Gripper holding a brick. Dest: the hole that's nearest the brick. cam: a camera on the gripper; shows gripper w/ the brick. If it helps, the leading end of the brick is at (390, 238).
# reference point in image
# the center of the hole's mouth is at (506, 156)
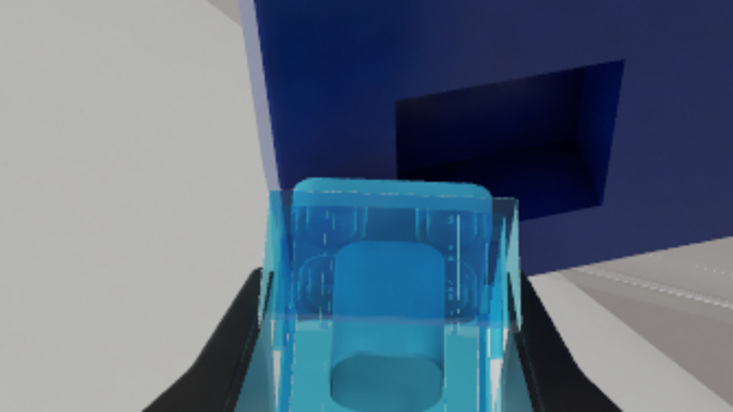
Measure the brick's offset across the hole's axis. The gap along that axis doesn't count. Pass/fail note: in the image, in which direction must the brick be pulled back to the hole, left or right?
Right
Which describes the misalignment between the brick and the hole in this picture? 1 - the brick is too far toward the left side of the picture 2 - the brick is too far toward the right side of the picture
1
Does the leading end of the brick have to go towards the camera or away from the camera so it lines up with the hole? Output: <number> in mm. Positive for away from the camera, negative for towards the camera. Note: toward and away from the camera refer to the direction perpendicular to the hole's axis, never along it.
10.0
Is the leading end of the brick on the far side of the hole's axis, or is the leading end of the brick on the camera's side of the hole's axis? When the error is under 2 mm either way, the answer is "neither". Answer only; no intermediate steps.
camera's side
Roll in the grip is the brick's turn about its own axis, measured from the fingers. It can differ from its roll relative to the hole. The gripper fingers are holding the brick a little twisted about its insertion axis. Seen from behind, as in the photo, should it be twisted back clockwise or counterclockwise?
Counterclockwise
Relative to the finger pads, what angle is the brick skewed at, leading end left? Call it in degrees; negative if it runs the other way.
0
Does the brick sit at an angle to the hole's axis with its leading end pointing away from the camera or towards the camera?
away
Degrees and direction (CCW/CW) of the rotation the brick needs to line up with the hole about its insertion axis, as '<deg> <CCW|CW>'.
3 CCW
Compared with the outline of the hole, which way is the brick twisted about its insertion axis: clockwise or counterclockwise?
It's twisted clockwise.
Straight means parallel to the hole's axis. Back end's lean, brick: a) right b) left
b
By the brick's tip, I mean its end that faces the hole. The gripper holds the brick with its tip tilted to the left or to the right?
The tip is tilted to the right.
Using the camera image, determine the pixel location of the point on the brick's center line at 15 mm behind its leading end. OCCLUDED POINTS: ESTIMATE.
(387, 328)
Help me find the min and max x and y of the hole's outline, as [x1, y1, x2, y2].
[394, 59, 625, 244]
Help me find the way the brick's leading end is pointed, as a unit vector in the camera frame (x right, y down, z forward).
[0.01, -0.83, 0.56]
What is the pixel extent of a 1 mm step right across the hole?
6.7
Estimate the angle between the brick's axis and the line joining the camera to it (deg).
53
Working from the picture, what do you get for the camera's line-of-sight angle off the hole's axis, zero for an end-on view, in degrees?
52
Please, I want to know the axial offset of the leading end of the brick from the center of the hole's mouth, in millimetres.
15.2
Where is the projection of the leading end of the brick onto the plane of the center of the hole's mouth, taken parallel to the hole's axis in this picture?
(367, 156)
